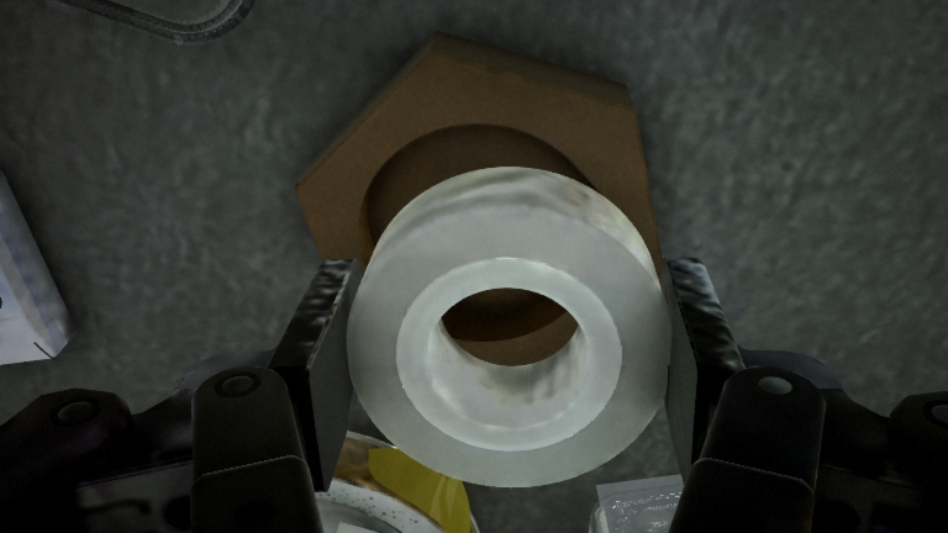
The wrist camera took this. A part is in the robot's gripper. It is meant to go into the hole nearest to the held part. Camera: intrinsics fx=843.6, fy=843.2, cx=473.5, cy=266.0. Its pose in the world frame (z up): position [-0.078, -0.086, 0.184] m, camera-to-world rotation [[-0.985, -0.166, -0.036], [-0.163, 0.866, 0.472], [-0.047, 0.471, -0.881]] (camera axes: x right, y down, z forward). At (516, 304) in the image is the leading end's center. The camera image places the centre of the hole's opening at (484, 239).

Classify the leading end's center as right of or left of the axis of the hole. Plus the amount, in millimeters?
right, 7.0 mm
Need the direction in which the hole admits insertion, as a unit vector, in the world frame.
[0.00, 0.00, -1.00]
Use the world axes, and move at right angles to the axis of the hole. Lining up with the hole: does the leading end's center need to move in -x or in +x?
+x
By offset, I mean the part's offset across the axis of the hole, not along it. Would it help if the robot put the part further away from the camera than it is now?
Yes
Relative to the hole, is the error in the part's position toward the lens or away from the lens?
Toward the lens
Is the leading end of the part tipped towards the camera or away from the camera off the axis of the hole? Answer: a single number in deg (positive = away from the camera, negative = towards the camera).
3
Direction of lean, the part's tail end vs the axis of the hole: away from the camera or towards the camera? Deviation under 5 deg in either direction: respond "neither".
neither
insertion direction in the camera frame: [0.05, -0.47, 0.88]
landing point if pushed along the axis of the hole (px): (516, 223)
